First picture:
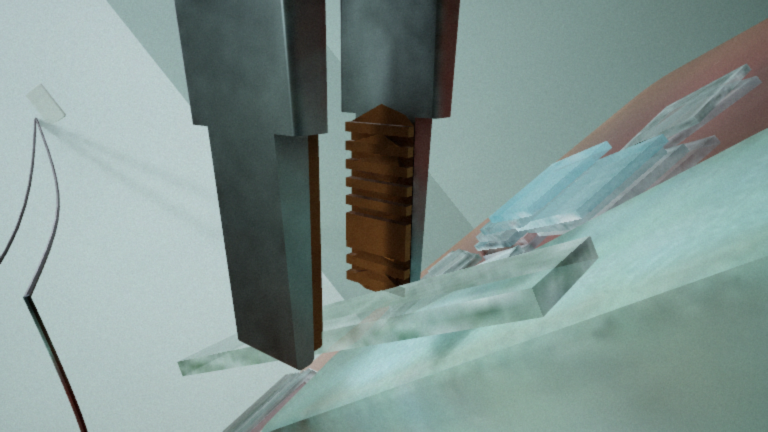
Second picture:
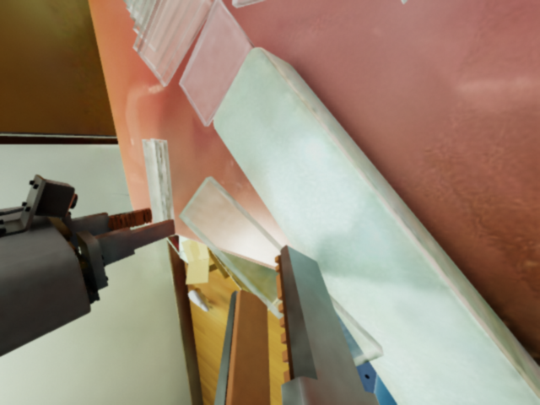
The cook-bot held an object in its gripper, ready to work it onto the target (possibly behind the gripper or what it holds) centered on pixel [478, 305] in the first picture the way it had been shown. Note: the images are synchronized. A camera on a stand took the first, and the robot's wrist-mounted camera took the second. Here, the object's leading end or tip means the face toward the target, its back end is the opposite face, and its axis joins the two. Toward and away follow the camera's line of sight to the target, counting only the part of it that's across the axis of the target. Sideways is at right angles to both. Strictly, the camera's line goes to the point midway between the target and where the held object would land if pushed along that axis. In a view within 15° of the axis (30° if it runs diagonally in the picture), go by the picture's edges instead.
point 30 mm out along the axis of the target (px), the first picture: [396, 203]
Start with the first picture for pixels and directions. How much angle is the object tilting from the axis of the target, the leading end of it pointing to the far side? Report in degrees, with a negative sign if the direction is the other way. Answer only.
1.4
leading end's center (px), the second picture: [274, 274]
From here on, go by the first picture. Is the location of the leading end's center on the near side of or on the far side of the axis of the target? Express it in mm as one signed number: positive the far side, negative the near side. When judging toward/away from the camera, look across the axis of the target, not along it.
-10
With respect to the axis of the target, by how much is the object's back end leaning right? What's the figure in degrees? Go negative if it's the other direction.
17.5
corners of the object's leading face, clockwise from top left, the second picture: [211, 175], [382, 346], [334, 367], [184, 213]
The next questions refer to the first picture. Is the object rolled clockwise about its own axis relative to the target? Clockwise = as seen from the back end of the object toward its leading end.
no
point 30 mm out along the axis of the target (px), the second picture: [317, 295]
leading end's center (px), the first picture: [346, 329]
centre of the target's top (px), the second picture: [347, 253]
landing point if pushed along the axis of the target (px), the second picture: [293, 258]
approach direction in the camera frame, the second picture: [0.59, -0.22, 0.77]
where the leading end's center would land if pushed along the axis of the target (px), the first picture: [395, 391]
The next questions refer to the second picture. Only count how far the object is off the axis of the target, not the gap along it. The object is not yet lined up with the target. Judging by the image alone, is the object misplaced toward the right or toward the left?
Toward the left
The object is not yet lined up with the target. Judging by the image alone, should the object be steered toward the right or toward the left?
Toward the right
